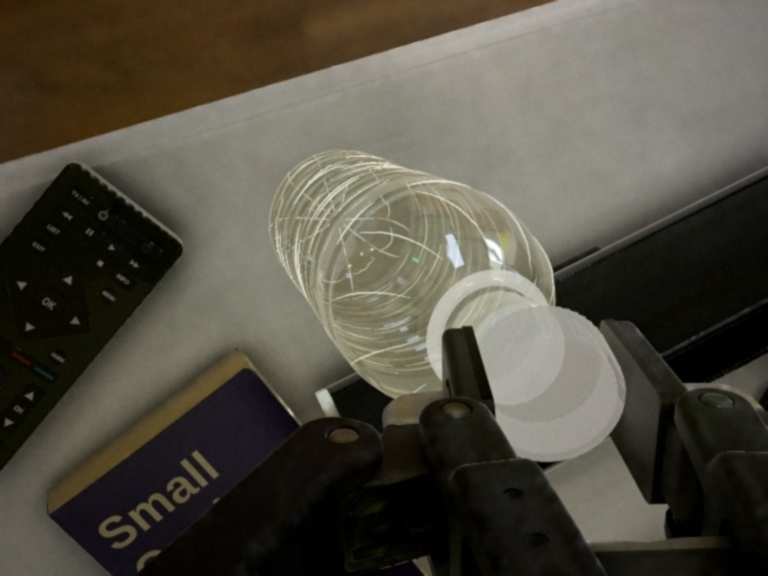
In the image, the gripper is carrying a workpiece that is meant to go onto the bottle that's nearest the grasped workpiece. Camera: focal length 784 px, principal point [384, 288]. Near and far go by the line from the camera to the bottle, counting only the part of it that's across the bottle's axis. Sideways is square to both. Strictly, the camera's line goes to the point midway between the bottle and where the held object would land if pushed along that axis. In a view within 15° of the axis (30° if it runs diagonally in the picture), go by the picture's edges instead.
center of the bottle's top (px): [516, 355]
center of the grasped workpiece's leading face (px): [539, 369]
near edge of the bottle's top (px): [478, 326]
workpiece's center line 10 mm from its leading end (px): [549, 392]
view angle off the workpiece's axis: 29 deg
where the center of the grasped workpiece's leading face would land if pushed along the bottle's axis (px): [518, 352]
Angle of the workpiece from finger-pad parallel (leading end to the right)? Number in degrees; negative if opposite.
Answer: 0
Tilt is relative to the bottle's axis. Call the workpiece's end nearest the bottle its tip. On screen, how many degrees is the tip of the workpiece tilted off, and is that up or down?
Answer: 15°, up
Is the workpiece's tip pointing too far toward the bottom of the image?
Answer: No
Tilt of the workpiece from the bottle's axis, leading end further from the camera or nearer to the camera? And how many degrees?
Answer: further, 8 deg
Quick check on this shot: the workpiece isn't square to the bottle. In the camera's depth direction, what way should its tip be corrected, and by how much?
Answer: Toward the camera, 8°
